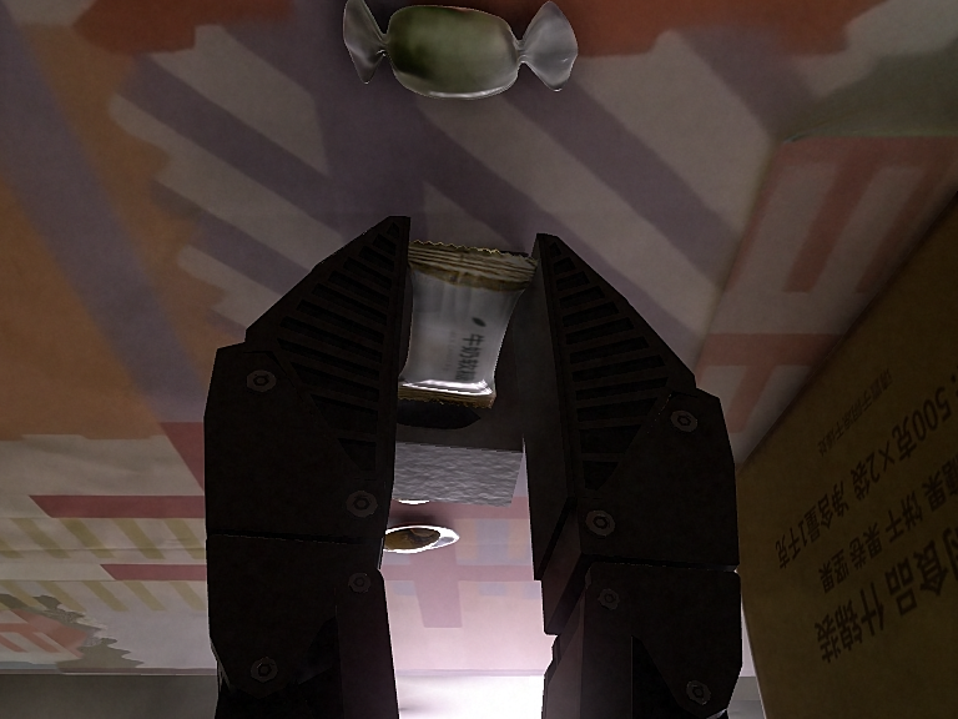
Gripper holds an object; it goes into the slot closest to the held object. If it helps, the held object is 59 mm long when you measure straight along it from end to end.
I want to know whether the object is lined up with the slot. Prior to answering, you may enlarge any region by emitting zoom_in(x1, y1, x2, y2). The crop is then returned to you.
zoom_in(270, 210, 530, 470)
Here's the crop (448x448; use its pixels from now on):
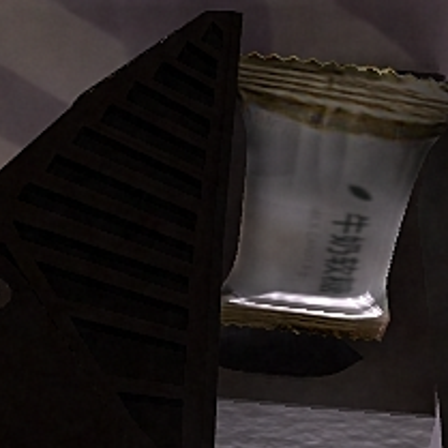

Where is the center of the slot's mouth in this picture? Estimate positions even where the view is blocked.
(276, 349)

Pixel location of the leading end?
(296, 332)

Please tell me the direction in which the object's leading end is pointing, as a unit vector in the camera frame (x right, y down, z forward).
[-0.14, 0.57, 0.81]

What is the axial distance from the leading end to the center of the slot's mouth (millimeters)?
2.1

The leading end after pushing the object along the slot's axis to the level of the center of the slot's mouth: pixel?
(296, 339)

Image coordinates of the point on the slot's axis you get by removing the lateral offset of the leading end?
(276, 341)

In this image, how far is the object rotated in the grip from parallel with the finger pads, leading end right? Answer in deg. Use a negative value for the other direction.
+1

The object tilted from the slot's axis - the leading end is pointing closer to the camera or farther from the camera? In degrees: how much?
1° closer

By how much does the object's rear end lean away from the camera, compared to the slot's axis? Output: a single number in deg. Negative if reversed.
+1

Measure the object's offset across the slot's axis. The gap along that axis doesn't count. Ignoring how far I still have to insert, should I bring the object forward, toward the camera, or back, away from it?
I should bring it forward.

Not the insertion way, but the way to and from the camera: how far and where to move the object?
1.9 mm closer to the camera

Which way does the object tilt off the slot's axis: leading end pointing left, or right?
left

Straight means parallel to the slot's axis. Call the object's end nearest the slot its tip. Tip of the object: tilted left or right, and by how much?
Left by 4°
